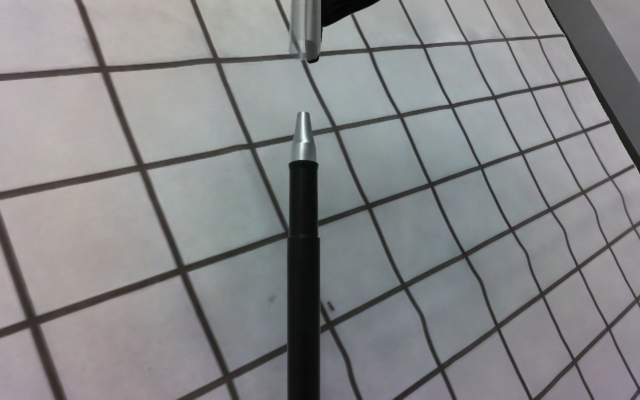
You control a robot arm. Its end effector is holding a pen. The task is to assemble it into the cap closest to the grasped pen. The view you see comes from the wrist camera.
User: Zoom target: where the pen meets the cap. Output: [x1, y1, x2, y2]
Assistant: [160, 20, 420, 280]
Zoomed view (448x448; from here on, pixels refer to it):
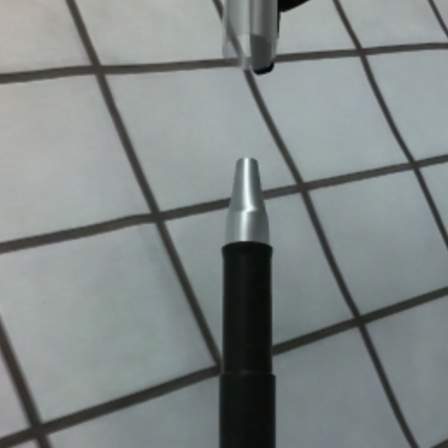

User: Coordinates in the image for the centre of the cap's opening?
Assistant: x=249, y=52

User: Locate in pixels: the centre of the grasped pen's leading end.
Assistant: x=247, y=160

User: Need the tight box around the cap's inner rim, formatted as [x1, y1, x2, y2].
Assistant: [224, 35, 274, 69]

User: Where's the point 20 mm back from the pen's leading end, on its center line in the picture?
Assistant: x=247, y=275

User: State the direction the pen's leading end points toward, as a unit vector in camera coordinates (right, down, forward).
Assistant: [-0.01, -0.98, 0.19]

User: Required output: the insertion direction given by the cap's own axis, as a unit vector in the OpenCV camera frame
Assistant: [0.00, -0.90, 0.43]

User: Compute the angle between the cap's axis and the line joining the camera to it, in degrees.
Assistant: 49

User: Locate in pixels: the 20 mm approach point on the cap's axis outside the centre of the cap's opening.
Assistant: x=247, y=145

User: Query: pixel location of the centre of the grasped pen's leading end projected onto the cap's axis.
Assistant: x=247, y=154

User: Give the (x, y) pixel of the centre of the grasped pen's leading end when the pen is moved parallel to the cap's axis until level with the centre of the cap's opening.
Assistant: x=248, y=58

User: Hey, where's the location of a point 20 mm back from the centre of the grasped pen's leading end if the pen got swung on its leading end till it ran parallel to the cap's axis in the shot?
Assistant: x=245, y=264

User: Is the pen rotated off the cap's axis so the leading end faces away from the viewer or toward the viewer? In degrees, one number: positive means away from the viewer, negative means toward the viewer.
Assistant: -15

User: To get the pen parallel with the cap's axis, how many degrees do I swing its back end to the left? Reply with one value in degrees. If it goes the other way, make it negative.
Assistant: 1

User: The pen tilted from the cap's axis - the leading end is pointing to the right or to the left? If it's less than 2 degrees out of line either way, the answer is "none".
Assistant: none

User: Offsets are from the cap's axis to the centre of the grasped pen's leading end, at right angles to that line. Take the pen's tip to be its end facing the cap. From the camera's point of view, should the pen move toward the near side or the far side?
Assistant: Toward the near side.

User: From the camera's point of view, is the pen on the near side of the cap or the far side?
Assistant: The far side.
